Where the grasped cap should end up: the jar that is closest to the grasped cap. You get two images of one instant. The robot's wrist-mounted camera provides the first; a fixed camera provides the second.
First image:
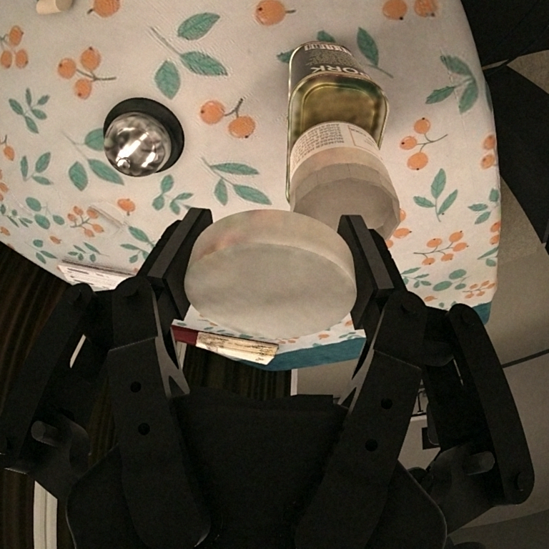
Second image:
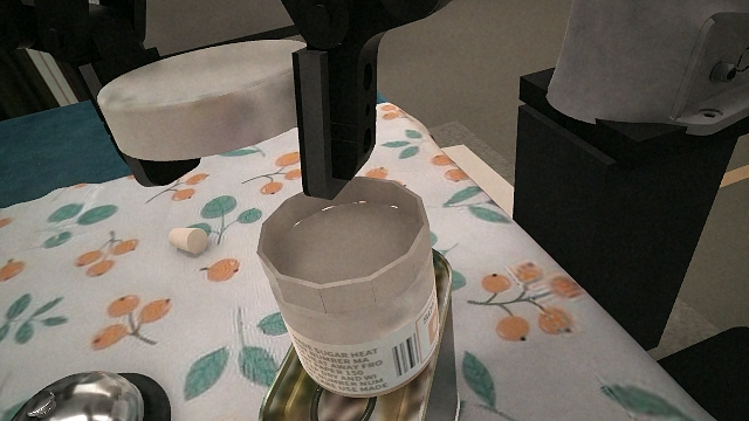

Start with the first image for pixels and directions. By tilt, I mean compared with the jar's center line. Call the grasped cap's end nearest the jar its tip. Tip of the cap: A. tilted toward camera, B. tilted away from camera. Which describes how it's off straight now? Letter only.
B
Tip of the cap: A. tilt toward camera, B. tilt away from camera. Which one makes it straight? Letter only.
A
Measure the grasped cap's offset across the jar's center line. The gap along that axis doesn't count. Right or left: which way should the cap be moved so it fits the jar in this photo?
right
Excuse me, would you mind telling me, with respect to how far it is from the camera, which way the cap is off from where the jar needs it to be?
Too near the camera
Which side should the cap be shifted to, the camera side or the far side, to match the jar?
The far side, 10.4 mm.
